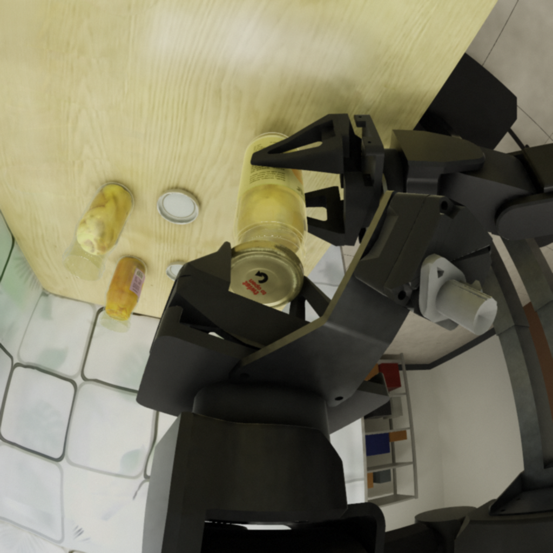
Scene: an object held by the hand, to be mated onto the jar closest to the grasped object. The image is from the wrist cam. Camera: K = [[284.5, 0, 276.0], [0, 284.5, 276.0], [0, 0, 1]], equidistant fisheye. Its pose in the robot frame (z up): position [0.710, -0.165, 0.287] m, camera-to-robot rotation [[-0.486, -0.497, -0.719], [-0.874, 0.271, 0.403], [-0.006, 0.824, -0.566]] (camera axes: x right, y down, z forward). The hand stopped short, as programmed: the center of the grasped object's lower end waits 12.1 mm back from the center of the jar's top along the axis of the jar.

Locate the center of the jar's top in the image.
x=269, y=259

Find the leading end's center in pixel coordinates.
x=261, y=274

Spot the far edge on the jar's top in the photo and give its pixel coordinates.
x=268, y=280

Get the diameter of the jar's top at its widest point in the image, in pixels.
73

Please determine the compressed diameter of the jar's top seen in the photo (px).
45

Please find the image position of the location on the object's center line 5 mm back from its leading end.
x=261, y=279

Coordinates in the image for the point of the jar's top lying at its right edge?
x=306, y=261

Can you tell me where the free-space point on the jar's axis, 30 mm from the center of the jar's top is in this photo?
x=268, y=297

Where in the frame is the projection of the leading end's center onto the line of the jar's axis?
x=269, y=274

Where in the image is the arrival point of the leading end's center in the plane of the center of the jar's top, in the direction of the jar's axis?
x=262, y=259

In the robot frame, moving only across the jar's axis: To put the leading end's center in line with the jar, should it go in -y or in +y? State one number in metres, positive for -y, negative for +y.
0.0044

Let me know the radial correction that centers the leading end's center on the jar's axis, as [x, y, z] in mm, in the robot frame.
[-2.7, -4.4, 0.0]

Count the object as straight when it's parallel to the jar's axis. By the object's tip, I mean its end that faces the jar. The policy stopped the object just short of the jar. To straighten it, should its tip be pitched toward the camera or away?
Its tip should be pitched toward the camera.

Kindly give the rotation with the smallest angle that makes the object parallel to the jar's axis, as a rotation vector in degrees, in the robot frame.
[-6, -12, 0]
